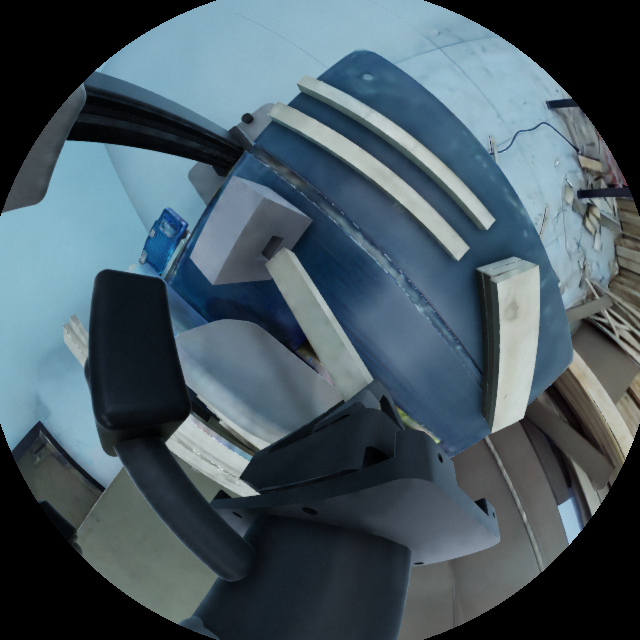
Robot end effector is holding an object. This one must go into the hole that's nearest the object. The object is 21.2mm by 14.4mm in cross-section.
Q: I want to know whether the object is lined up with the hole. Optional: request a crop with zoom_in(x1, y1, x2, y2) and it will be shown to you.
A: zoom_in(230, 200, 390, 360)
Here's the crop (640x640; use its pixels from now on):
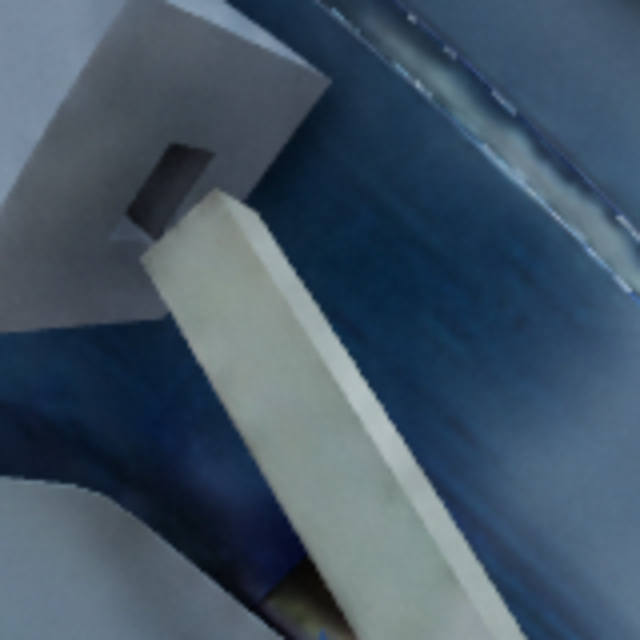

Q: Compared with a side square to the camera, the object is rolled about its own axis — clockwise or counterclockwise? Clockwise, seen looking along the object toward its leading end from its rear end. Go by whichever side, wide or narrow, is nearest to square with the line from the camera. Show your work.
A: Across its leading end, its midline runs from (162, 268) to (235, 198)
Square to the camera, that would run from (153, 260) to (243, 206)
So it's rolled about 21° counterclockwise
=> counterclockwise

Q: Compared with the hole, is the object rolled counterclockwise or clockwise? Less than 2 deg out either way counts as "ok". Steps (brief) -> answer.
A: Across its leading end, its midline runs from (162, 268) to (235, 198)
Matched to the hole, that would run from (166, 269) to (231, 196)
So it's rolled about 7° clockwise
=> clockwise

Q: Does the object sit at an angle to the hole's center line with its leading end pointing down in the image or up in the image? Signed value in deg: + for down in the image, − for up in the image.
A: -13

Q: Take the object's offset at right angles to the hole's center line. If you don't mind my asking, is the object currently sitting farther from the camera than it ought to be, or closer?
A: closer

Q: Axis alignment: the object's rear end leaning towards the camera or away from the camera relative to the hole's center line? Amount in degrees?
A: towards, 14 deg
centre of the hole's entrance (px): (162, 195)
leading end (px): (198, 233)
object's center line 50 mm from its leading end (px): (312, 423)
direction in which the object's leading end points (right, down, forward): [-0.49, -0.80, 0.35]
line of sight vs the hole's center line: 61 deg
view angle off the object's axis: 51 deg
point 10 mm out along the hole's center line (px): (193, 222)
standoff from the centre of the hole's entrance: 15.2 mm
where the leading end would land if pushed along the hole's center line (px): (150, 190)
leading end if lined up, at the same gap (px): (209, 236)
